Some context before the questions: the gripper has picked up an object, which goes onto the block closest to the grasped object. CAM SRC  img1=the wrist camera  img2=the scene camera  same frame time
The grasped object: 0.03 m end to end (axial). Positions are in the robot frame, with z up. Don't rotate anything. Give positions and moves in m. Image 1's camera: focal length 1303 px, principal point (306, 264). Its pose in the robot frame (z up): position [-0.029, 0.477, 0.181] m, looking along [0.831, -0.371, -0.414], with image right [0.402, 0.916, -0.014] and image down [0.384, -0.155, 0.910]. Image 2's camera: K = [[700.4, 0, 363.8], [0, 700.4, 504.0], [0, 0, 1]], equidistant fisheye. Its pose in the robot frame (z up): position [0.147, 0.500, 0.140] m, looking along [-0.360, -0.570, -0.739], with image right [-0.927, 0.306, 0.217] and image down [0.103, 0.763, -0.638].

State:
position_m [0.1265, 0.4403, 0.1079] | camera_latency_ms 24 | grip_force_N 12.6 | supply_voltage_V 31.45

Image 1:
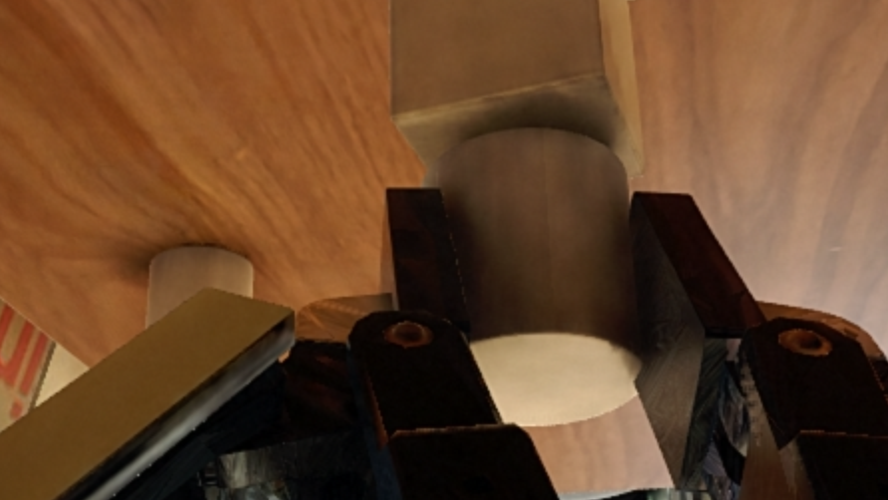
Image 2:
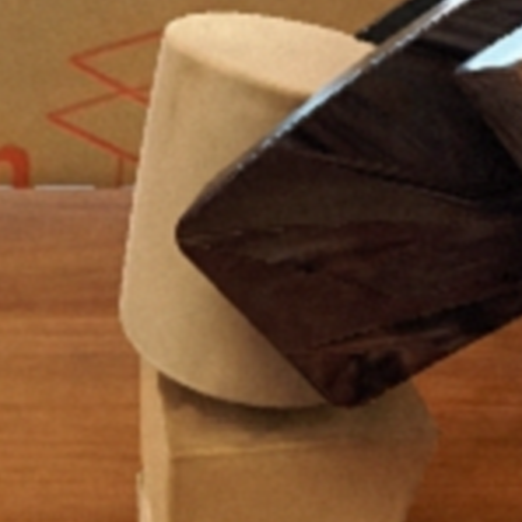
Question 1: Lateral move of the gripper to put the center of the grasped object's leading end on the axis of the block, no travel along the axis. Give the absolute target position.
[0.1228, 0.4414, 0.1079]
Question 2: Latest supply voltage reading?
31.45 V
